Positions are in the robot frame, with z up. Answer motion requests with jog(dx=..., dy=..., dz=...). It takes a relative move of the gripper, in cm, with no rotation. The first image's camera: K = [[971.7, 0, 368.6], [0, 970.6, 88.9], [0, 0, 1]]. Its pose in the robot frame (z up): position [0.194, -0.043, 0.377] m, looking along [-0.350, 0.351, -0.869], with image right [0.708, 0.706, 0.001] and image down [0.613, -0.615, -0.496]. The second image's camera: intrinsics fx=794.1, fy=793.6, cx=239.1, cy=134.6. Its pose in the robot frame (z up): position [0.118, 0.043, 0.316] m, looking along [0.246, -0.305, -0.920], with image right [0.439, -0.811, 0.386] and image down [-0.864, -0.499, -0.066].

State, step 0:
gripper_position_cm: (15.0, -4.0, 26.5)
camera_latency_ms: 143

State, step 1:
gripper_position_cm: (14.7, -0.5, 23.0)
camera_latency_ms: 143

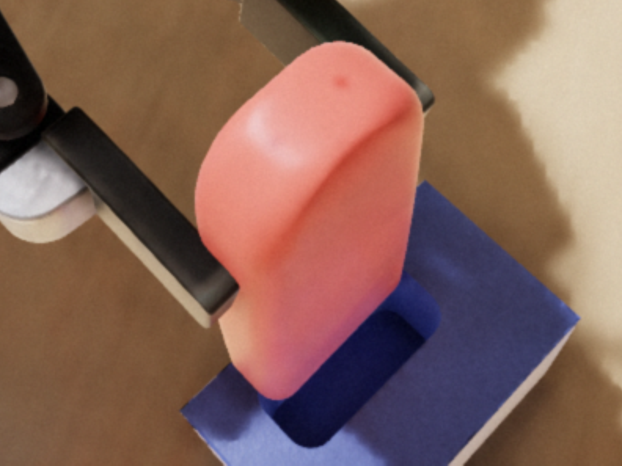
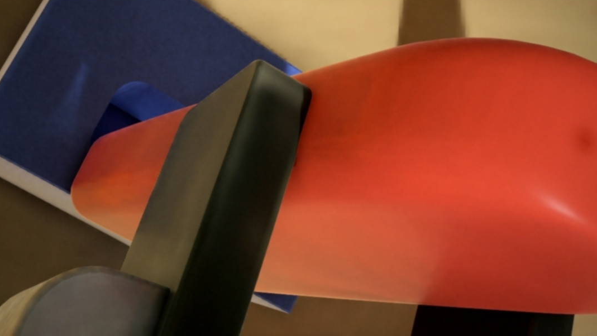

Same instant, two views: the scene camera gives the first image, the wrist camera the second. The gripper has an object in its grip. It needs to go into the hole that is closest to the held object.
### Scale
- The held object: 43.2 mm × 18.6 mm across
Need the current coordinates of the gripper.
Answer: (14.7, -0.5, 23.0)
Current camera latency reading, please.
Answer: 143 ms
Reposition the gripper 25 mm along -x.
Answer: jog(dx=-2.5, dy=0.0, dz=0.0)
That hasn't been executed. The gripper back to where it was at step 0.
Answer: jog(dx=0.3, dy=-3.5, dz=3.5)
